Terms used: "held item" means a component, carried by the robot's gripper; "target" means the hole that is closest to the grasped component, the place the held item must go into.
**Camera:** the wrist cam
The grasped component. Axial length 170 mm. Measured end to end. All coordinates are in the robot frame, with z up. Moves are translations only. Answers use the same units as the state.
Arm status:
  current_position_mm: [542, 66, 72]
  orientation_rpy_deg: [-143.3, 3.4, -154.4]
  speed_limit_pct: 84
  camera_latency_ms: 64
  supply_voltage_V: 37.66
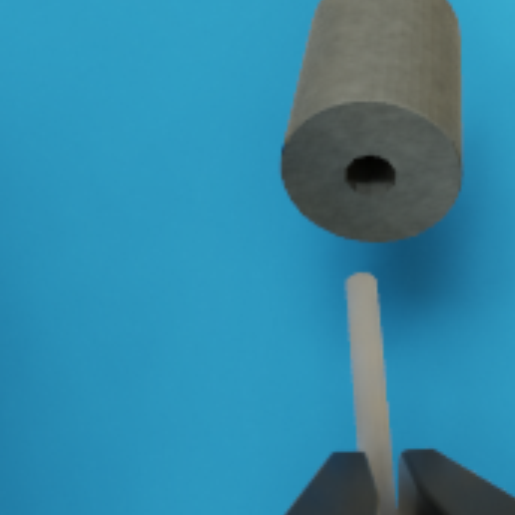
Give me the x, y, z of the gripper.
[542, 66, 72]
